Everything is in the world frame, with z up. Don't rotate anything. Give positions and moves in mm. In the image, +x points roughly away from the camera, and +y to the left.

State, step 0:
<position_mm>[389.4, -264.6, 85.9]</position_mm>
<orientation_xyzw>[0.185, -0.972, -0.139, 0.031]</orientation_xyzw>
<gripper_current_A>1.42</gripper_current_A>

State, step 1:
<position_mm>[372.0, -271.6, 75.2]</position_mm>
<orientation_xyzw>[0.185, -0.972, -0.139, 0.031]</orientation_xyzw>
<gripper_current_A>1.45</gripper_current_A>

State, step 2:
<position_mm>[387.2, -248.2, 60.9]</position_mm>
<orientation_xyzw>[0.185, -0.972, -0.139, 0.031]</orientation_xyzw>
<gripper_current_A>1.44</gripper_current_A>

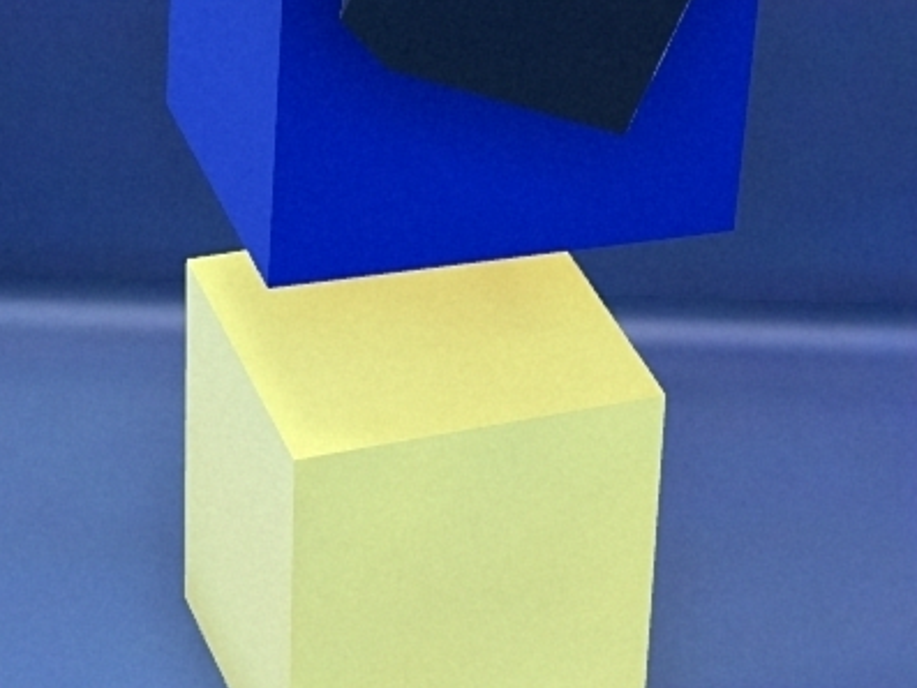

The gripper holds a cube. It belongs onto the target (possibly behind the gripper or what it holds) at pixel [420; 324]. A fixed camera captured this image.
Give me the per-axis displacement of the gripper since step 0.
[-2.2, 16.4, -25.0]
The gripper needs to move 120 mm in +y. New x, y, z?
[387.2, -128.2, 60.9]
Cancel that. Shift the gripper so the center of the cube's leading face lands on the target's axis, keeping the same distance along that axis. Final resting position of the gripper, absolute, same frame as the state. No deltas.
[381.5, -247.0, 60.9]
